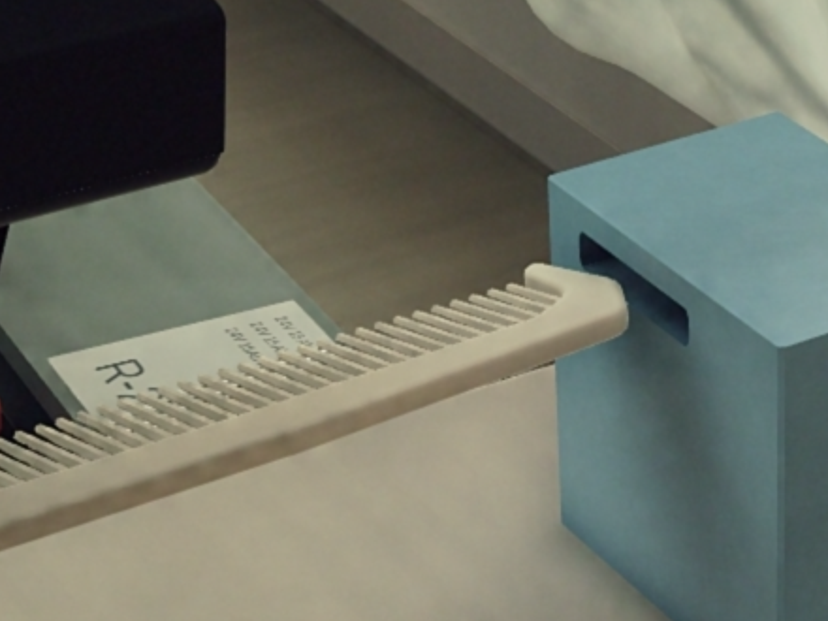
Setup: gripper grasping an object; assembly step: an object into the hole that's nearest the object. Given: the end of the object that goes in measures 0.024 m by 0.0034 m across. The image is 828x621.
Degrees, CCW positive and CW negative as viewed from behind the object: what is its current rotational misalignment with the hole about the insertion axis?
8°
